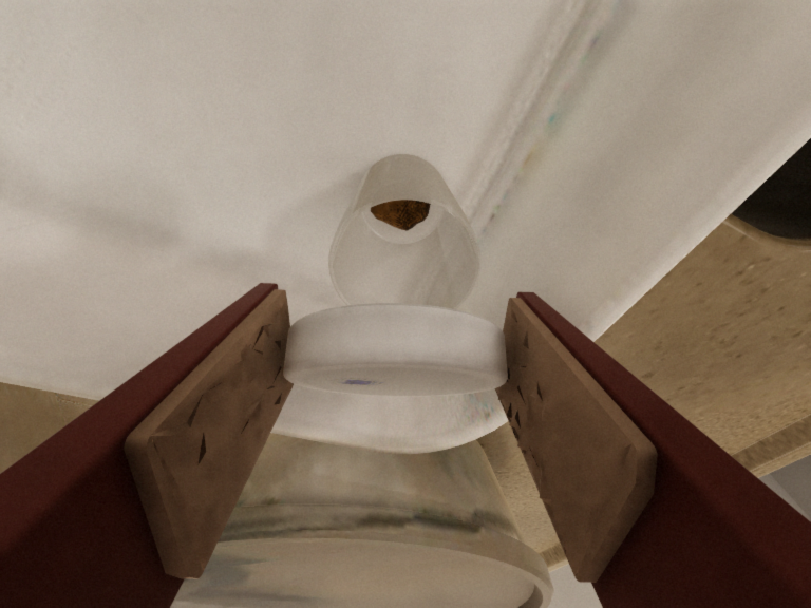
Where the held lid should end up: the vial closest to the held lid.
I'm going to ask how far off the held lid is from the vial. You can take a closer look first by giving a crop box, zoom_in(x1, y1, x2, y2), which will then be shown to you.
zoom_in(250, 40, 660, 450)
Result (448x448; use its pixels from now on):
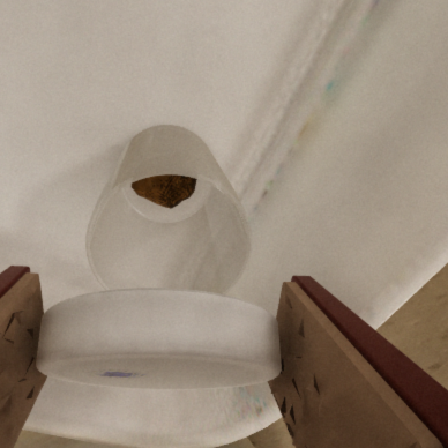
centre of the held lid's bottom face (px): (160, 330)
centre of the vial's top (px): (169, 253)
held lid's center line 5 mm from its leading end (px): (159, 355)
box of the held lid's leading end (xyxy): [42, 286, 277, 353]
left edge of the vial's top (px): (85, 254)
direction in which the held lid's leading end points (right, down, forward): [0.02, -0.92, 0.38]
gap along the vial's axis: 22.3 mm
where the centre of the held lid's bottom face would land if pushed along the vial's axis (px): (160, 267)
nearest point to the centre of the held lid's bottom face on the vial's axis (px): (171, 314)

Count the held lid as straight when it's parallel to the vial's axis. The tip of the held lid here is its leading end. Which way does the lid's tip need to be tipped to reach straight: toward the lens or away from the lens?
Away from the lens, by 31°.

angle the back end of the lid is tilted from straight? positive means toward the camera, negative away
-31°

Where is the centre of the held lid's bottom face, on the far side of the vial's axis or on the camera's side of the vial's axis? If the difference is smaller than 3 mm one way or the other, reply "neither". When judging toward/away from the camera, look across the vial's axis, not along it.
far side

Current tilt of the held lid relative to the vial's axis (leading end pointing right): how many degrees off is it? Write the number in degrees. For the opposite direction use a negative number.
2

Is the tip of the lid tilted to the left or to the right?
The tip is tilted to the right.
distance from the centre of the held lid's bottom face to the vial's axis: 4.4 mm
